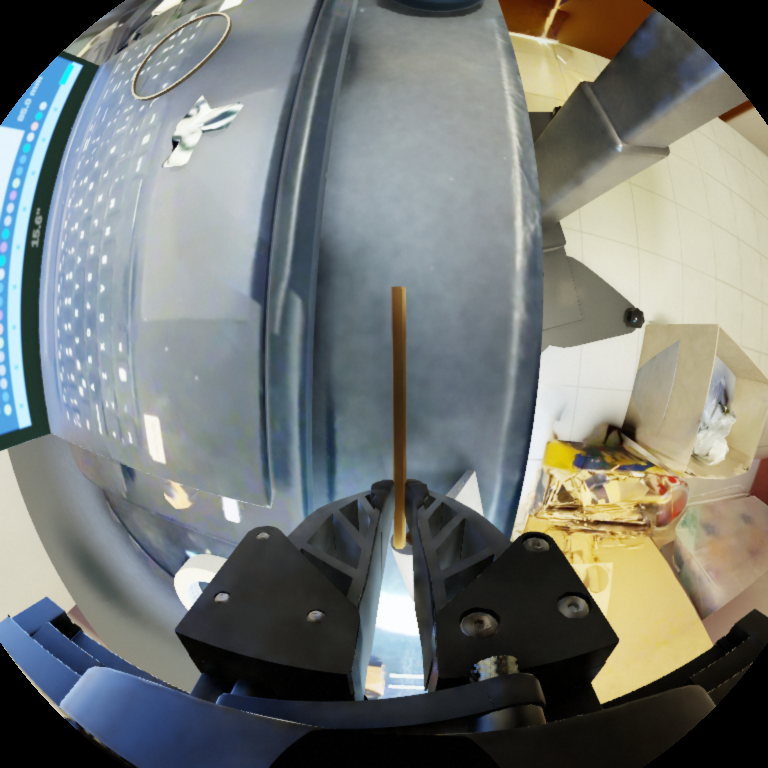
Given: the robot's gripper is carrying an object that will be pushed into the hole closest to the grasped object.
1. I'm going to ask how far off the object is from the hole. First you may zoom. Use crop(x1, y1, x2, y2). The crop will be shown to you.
crop(360, 490, 480, 610)
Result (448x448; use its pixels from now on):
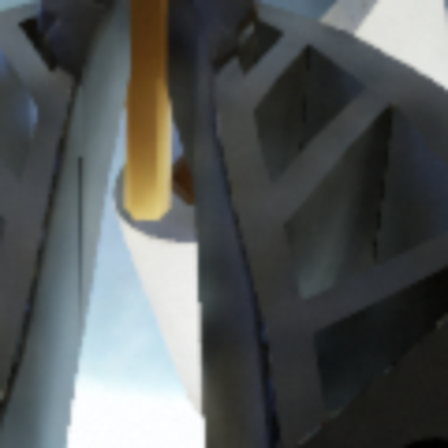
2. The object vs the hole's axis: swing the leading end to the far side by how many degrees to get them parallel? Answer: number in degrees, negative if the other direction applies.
-3
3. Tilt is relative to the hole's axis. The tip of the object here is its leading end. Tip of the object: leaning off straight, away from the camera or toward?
Away
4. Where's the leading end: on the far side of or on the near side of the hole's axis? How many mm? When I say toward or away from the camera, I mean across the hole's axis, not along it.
Near side, 6.2 mm
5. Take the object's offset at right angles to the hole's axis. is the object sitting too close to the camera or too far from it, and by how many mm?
too close to the camera, 6.2 mm
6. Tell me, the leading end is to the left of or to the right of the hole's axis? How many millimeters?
Left, 8.6 mm
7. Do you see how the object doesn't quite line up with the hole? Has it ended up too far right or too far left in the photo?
It's ended up too far left.
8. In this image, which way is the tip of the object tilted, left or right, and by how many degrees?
Left, 15 degrees
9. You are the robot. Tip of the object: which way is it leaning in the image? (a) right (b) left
b
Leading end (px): (147, 207)
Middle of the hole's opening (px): (217, 170)
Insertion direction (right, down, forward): [0.28, 0.95, 0.17]
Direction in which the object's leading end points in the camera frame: [0.02, 0.98, 0.20]
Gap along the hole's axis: 2.8 mm
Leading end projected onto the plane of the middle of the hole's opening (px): (154, 225)
